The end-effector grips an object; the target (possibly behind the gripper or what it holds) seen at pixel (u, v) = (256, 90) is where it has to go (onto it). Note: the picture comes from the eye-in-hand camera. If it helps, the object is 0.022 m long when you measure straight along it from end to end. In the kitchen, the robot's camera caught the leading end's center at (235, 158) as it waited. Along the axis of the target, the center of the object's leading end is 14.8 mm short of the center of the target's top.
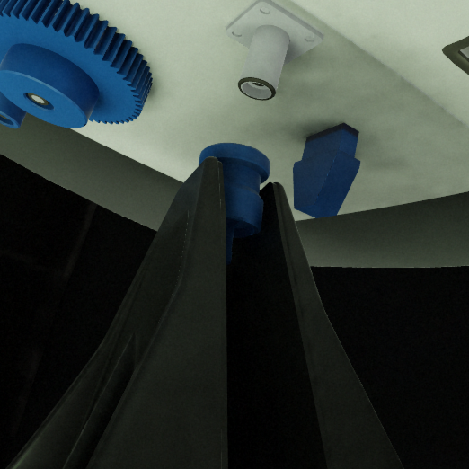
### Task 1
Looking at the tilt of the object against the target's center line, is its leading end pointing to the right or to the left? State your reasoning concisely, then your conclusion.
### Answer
Leading end at (235, 158)
10 mm back along its center line: (228, 203)
If it were straight, that would be at (221, 203)
The difference has a component of 6.8 px to the right
At about 5.01 px/mm, that's 6.8 / 5.01 = 1.4 mm
Its tail end leans asin(1.4 / 10) = 8° that way, so its leading end points to the left
So: left
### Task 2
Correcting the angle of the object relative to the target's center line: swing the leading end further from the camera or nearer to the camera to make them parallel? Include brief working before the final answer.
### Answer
Leading end at (235, 158)
10 mm back along its center line: (228, 203)
If it were straight, that would be at (221, 203)
The difference has a component of 1.3 px nearer to the camera
At about 1.29 px/mm, that's 1.3 / 1.29 = 1.0 mm
Its tail end leans asin(1.0 / 10) = 6° that way, so its leading end points further from the camera
So: nearer
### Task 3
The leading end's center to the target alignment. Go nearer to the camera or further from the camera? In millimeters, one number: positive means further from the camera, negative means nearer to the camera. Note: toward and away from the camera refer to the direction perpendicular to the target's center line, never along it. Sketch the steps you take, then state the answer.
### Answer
Leading end at (235, 158), target at (256, 90)
Gap along the axis ≈ 14.8 mm
Pushed straight on, it lands at (253, 98)
Its miss has a component of 8.3 px further from the camera
Scale that way ≈ 2.21 px/mm
Offset = 8.3 / 2.21 = 3.8 mm
So: -3.8
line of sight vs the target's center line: 61°
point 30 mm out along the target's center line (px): (215, 223)
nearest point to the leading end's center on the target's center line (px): (237, 152)
